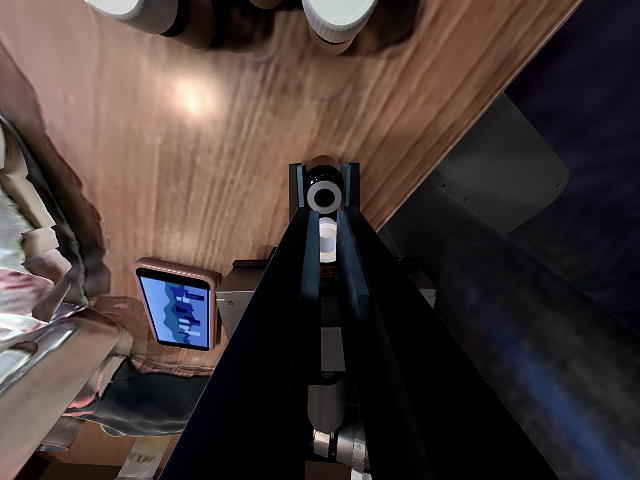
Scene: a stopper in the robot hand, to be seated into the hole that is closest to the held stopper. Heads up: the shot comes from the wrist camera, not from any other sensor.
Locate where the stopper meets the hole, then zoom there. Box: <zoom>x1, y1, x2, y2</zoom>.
<zoom>260, 170, 360, 270</zoom>
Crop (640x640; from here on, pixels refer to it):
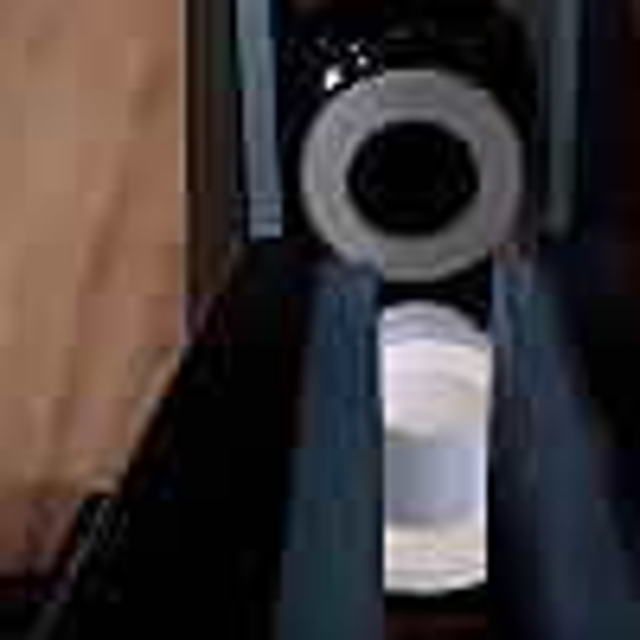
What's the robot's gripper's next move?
Tilt the stopper's tail end 4° to the far side, pivoting on its leading end. Then slide it straight in.
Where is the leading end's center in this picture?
[417, 372]
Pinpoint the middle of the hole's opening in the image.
[413, 184]
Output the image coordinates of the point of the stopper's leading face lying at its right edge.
[495, 368]
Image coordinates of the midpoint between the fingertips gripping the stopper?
[429, 492]
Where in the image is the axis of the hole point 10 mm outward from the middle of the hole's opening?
[416, 237]
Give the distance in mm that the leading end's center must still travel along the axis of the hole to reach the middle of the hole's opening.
29.7 mm
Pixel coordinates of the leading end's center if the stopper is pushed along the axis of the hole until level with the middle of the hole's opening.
[409, 183]
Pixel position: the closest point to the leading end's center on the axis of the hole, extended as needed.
[422, 373]
